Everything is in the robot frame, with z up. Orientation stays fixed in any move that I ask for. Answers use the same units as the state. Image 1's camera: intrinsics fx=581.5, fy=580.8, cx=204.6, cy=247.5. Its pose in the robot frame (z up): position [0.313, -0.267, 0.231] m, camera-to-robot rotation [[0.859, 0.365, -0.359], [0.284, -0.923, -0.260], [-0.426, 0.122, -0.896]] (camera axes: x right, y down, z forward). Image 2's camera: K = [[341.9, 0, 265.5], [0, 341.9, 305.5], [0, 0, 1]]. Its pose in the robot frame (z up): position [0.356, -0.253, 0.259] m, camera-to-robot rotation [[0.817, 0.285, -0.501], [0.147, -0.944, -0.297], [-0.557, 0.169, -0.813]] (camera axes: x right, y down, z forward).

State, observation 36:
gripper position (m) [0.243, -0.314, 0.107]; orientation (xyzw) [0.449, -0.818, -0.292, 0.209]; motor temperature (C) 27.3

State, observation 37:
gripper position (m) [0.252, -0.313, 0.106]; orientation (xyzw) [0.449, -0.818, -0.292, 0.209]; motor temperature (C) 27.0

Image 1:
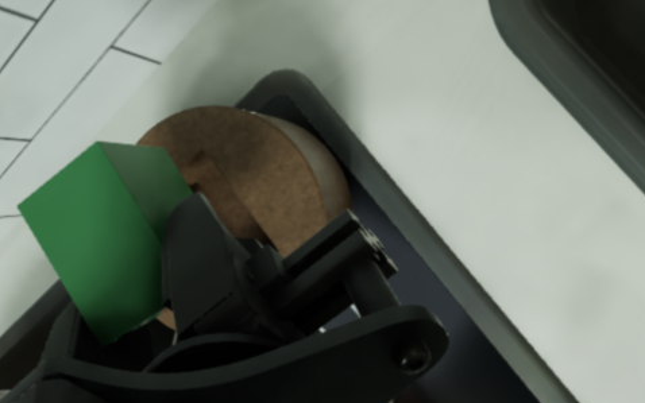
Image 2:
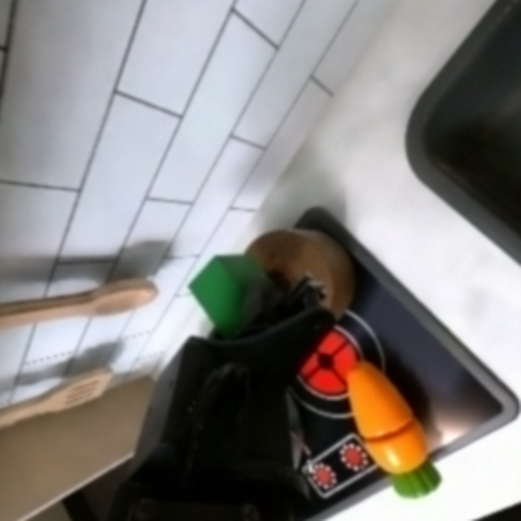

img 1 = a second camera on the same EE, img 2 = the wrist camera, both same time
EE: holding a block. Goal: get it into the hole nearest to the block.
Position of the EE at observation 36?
[0.243, -0.314, 0.107]

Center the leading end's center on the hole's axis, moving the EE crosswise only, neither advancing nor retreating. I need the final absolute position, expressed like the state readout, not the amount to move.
[0.253, -0.314, 0.106]

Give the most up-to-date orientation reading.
[0.449, -0.818, -0.292, 0.209]
